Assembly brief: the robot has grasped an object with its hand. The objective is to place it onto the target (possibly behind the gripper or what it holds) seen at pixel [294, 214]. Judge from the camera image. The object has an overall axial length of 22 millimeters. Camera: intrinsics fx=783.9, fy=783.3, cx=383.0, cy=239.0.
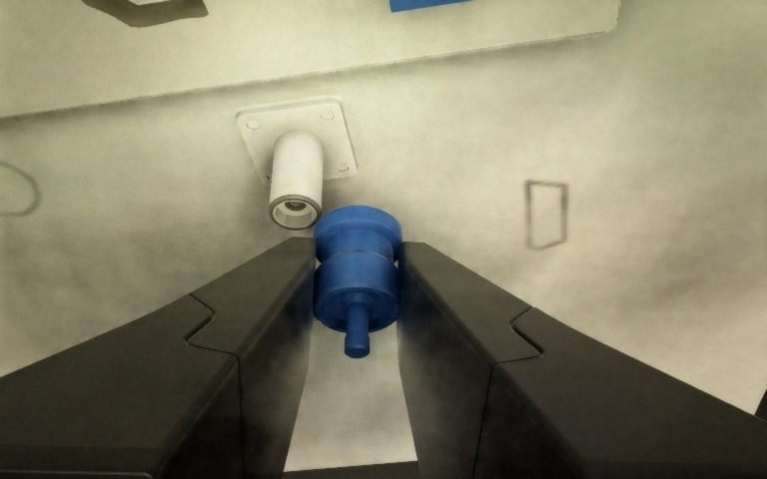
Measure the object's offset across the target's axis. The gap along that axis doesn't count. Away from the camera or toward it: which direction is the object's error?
Away from the camera.
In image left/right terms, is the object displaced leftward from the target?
No
